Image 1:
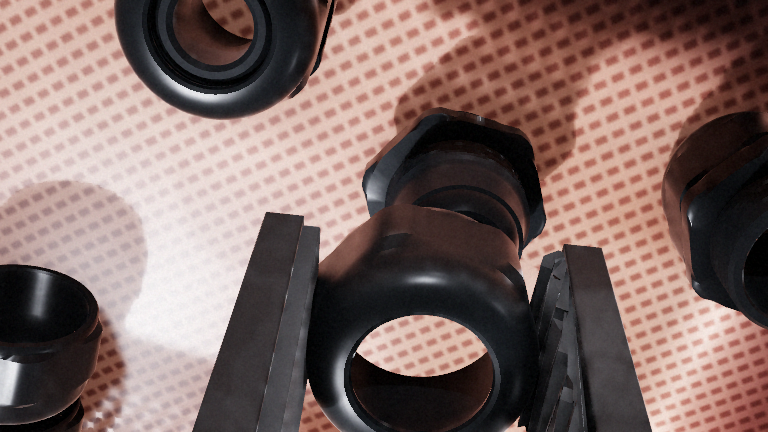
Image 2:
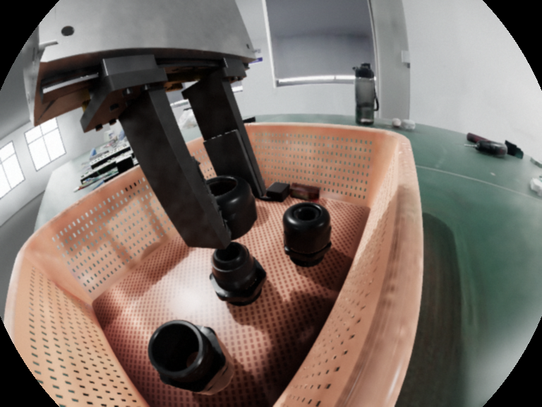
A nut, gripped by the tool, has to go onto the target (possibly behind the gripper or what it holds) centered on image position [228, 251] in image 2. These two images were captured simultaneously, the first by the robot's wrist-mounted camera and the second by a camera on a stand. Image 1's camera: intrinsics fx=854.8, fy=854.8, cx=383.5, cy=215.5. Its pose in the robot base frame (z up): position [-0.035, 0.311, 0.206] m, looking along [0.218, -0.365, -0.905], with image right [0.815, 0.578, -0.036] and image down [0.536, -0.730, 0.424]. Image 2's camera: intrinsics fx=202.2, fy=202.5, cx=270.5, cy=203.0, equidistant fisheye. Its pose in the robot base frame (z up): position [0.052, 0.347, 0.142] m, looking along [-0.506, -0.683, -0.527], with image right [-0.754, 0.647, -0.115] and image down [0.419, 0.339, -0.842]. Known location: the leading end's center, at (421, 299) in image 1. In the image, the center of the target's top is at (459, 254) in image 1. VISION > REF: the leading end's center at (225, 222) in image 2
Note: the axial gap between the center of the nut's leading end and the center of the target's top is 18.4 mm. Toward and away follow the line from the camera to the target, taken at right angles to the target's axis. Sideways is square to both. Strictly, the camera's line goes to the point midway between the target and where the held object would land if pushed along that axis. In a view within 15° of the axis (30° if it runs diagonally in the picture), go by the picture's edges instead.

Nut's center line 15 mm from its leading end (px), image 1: (421, 342)
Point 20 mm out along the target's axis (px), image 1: (464, 304)
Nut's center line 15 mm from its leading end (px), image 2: (220, 202)
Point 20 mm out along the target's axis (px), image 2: (220, 228)
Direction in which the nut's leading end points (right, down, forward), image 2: [0.08, 0.84, 0.54]
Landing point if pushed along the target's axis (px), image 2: (232, 243)
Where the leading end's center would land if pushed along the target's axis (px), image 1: (421, 254)

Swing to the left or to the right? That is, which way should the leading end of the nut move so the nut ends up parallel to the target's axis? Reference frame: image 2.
Right

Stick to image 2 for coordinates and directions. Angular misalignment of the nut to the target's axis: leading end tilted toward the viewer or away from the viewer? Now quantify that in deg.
1° away

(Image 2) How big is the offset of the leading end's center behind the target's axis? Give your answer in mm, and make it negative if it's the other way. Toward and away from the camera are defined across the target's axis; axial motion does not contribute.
6

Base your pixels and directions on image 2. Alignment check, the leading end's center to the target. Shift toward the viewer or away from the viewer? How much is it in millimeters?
6 mm toward

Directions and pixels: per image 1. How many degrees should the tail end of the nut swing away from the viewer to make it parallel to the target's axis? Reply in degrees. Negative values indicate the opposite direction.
2

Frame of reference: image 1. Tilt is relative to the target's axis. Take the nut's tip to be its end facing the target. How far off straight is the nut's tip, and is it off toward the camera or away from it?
2°, away from the camera
